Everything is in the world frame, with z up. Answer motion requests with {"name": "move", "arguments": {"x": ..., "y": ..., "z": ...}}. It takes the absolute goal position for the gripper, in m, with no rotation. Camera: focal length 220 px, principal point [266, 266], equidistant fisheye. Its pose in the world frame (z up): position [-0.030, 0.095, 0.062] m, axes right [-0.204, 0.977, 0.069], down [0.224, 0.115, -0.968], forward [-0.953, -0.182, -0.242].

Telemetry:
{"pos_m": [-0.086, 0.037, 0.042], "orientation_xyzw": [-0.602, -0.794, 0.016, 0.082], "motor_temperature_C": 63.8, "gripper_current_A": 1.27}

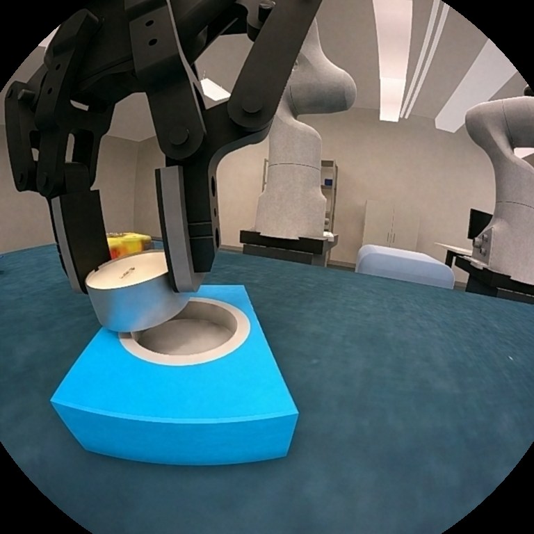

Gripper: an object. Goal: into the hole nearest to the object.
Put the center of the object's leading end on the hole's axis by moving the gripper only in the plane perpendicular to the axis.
{"name": "move", "arguments": {"x": -0.089, "y": 0.054, "z": 0.042}}
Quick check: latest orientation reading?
[-0.602, -0.794, 0.016, 0.082]
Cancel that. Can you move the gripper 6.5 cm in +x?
{"name": "move", "arguments": {"x": -0.021, "y": 0.037, "z": 0.042}}
